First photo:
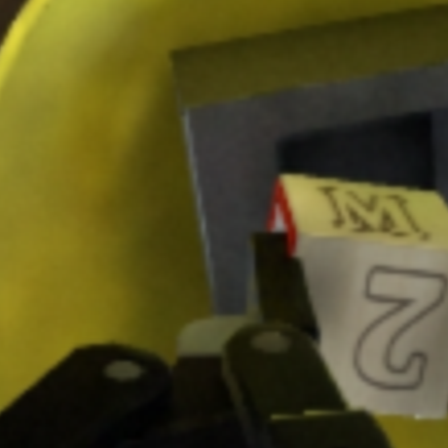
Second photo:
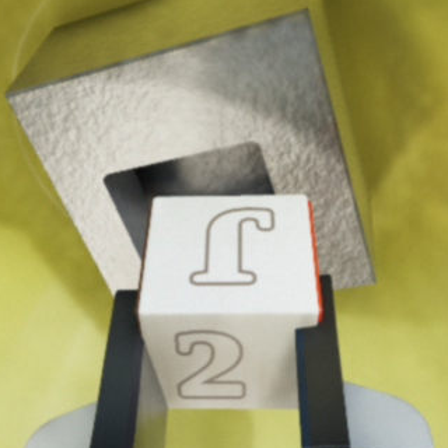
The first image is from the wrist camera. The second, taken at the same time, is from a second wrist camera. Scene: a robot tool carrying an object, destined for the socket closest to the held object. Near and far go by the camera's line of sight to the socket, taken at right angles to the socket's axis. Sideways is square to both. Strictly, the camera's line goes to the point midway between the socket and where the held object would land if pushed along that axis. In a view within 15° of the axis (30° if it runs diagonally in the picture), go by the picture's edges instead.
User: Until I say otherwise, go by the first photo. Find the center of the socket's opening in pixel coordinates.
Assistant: x=372, y=202
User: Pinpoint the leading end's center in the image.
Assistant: x=345, y=256
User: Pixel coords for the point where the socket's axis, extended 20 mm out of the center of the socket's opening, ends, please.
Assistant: x=400, y=248
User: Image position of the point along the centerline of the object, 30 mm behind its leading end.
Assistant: x=376, y=325
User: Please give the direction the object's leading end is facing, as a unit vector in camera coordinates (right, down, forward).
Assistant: [-0.04, -0.28, 0.96]
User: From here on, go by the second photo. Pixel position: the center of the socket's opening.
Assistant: x=201, y=222
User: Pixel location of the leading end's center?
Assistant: x=230, y=248
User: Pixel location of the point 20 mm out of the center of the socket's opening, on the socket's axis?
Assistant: x=188, y=278
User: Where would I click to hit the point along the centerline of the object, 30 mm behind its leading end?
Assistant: x=228, y=365
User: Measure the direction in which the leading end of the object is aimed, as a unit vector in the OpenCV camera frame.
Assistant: [0.05, -0.72, 0.69]
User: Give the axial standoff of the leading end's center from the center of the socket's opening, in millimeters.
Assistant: 15 mm
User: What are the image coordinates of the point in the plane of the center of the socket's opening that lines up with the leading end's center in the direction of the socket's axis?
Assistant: x=237, y=206
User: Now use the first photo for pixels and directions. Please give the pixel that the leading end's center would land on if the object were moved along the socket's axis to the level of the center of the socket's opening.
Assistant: x=328, y=221
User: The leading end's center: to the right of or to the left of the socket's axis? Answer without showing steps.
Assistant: Left
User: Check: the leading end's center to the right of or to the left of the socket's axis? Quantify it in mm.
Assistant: Left, 10 mm
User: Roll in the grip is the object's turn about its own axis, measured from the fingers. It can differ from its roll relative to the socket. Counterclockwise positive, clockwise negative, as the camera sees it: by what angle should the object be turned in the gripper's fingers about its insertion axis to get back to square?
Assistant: 7.0°
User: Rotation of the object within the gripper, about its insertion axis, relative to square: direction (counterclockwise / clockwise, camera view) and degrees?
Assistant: clockwise, 7.0°
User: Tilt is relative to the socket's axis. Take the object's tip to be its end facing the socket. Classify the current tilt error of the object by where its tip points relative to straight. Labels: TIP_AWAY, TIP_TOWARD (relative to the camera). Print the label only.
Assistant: TIP_AWAY
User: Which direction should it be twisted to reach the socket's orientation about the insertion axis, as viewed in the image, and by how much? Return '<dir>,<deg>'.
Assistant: counterclockwise,16.5
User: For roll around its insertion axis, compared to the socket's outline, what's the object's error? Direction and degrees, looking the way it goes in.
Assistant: Clockwise 16.5°
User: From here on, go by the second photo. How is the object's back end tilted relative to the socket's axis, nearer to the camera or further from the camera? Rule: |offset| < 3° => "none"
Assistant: Further
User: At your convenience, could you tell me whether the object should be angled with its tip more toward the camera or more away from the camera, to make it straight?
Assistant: Away
